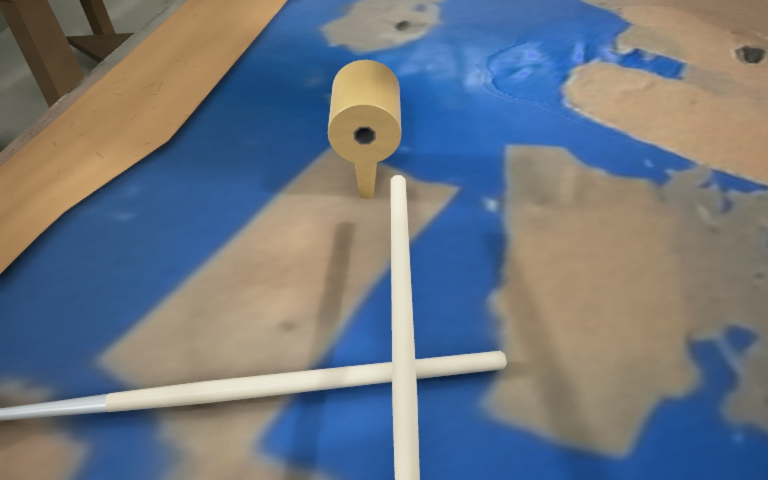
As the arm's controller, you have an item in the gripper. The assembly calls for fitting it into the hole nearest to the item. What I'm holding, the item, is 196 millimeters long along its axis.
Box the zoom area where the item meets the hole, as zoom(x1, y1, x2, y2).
zoom(320, 110, 470, 260)
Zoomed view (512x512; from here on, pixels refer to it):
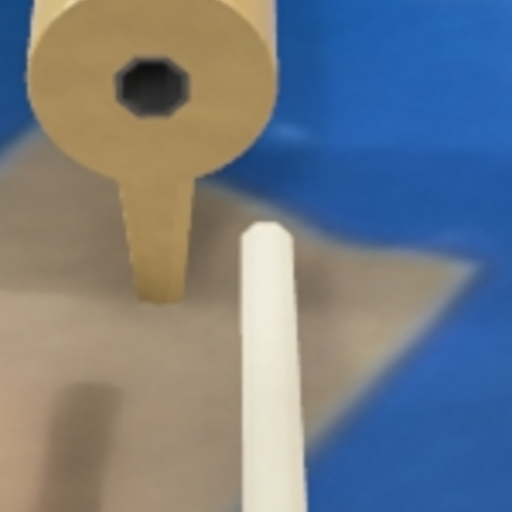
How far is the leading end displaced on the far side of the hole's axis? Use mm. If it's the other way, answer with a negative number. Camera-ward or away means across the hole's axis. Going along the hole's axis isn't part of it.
8.7
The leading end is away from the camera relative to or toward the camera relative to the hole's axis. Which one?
Away
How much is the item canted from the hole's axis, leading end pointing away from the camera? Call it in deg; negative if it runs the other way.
6
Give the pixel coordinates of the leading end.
(266, 239)
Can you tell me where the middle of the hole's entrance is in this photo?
(152, 87)
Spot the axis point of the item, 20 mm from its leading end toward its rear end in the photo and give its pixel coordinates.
(269, 340)
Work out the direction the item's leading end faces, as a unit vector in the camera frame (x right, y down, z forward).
[0.00, -0.66, 0.75]
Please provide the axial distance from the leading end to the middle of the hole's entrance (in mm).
18.9
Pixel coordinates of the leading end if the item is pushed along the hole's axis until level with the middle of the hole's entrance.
(263, 142)
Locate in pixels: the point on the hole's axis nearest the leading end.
(148, 183)
